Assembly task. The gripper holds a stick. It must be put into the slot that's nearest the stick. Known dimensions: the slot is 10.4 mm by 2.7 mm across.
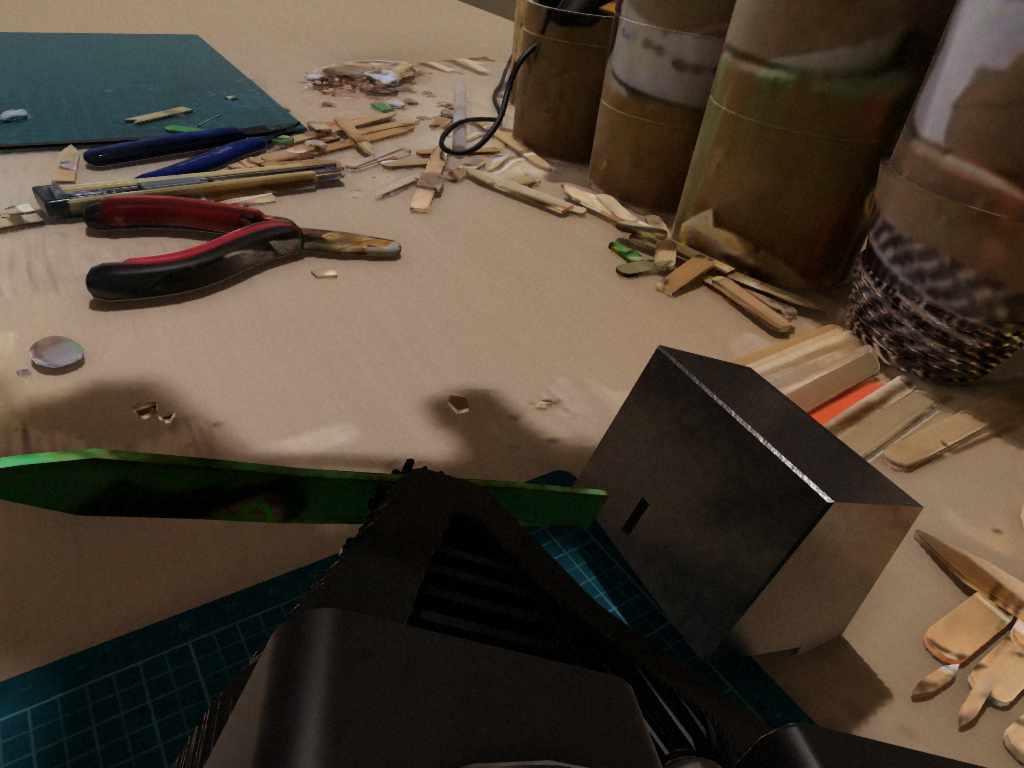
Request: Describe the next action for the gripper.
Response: Swing the stick's back end 5° to the far side, pivoting on its leading end. Move the stick 1.6 mm toward the bottom of the picture and 4.3 mm to the far side. Then slide it straight in.
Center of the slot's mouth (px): (635, 517)
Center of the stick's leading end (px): (597, 509)
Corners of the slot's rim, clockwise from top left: (642, 496), (649, 504), (627, 537), (621, 529)
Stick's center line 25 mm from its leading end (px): (513, 504)
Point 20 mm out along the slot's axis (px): (572, 515)
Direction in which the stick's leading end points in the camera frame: [0.74, 0.15, 0.65]
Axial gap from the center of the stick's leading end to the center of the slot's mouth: 16.5 mm
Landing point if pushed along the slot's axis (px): (648, 510)
